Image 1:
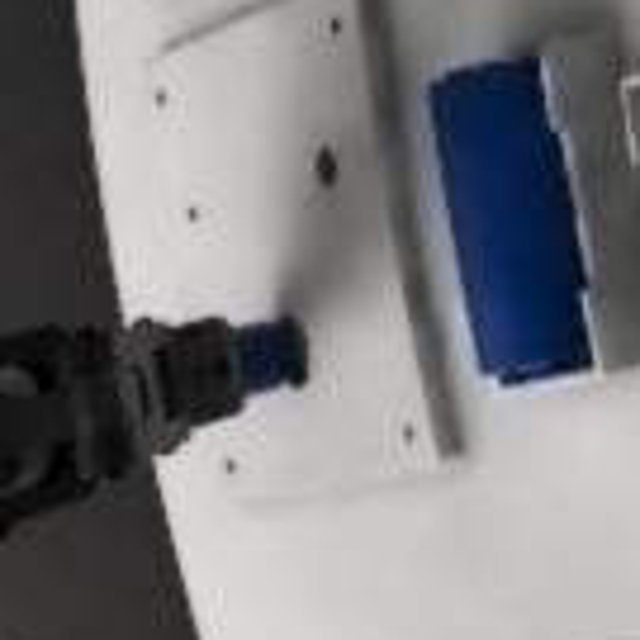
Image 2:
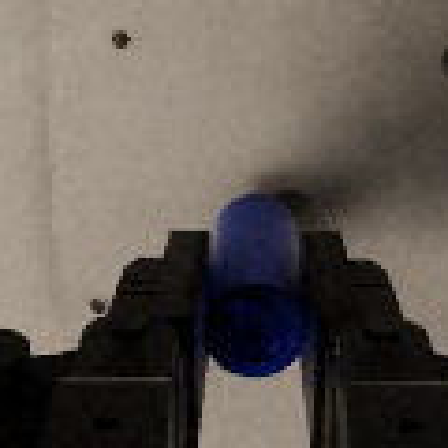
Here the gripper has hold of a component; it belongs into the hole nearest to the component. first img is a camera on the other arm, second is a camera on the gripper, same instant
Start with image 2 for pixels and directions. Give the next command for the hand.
Swing the component's rear end 15° left and 2° down in the image, pivoting on its leading end. Move the component 7.2 mm right. Then guide it straight in.
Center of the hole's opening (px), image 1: [290, 351]
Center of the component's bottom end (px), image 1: [268, 355]
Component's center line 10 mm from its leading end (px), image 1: [243, 361]
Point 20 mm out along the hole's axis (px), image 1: [229, 369]
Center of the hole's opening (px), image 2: [293, 231]
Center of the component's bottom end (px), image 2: [255, 231]
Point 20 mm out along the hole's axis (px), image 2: [268, 269]
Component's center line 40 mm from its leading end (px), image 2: [254, 310]
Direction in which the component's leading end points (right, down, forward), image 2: [0.00, -0.24, 0.97]
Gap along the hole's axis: 2.9 mm
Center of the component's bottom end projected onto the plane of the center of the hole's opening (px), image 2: [259, 226]
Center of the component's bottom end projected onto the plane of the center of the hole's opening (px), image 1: [276, 353]
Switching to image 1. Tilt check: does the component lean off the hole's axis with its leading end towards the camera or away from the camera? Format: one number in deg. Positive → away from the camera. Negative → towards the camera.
15
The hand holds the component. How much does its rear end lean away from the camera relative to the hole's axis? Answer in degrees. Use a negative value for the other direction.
-15
